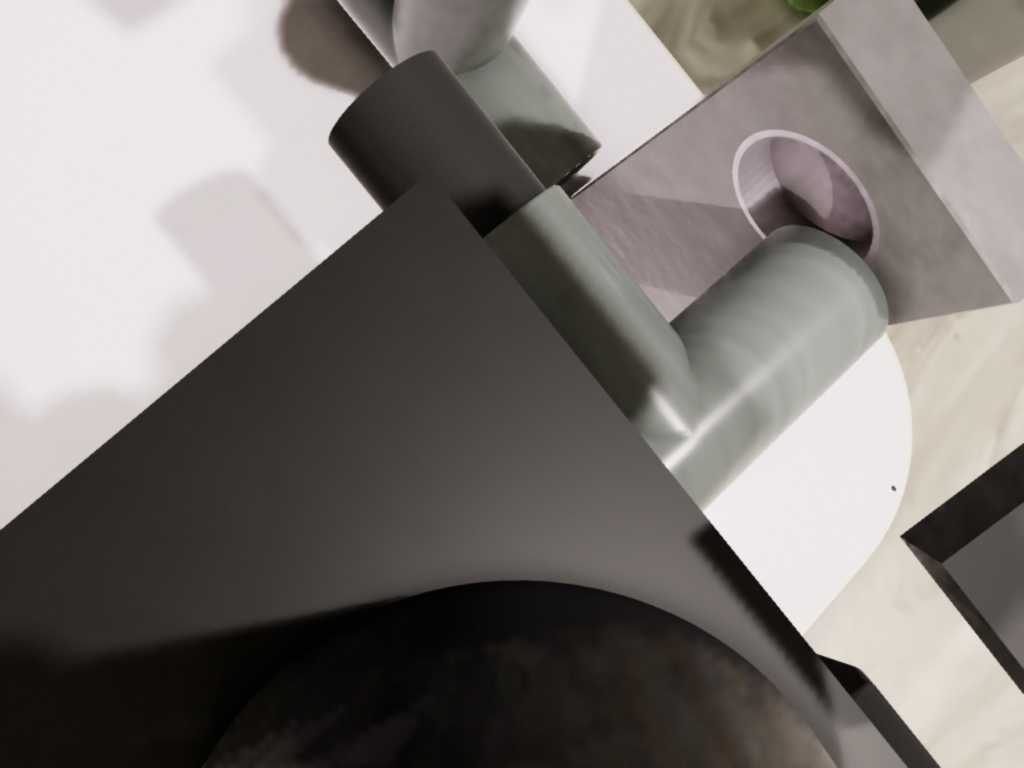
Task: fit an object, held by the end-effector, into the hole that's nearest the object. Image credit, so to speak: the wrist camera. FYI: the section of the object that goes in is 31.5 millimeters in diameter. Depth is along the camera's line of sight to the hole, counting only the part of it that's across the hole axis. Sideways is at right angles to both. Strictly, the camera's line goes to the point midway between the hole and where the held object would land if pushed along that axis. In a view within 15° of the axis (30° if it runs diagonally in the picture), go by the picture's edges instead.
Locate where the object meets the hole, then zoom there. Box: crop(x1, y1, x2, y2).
crop(554, 40, 1024, 510)
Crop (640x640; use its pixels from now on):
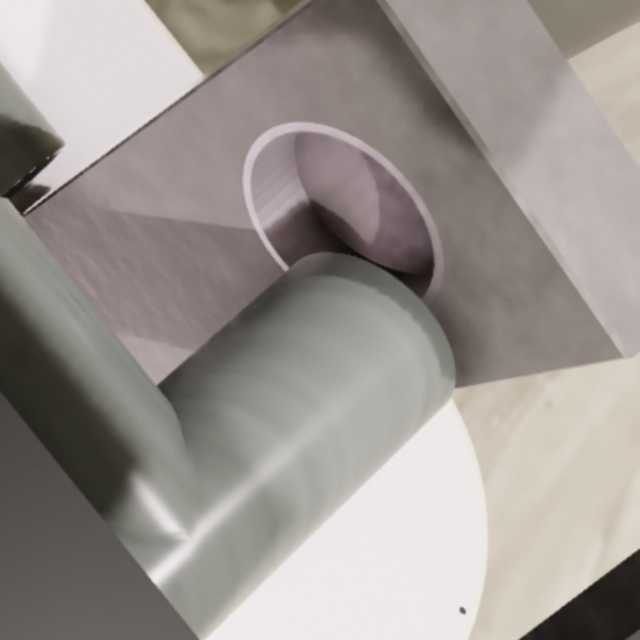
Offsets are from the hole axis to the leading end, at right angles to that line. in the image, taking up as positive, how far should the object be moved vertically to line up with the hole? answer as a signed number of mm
+15.1 mm
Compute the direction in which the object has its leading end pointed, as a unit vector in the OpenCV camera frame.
[0.73, -0.63, 0.26]
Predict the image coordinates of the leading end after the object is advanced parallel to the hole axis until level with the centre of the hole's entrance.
x=376, y=325
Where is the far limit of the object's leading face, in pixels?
x=325, y=369
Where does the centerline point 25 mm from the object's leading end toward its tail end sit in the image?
x=260, y=433
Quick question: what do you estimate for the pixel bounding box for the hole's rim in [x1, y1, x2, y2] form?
[250, 131, 433, 314]
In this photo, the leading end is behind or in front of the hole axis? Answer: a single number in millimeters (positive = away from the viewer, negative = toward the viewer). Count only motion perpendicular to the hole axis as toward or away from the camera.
10.8
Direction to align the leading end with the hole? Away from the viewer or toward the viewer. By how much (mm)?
10.8 mm toward
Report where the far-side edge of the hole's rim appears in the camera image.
x=293, y=272
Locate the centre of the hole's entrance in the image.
x=337, y=226
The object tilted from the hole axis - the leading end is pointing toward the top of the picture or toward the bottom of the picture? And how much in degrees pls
1° down
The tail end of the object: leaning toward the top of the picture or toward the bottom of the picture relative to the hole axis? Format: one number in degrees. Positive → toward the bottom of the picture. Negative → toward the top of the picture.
-1
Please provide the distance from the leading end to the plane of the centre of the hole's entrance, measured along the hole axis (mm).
2.3
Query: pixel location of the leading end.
x=367, y=334
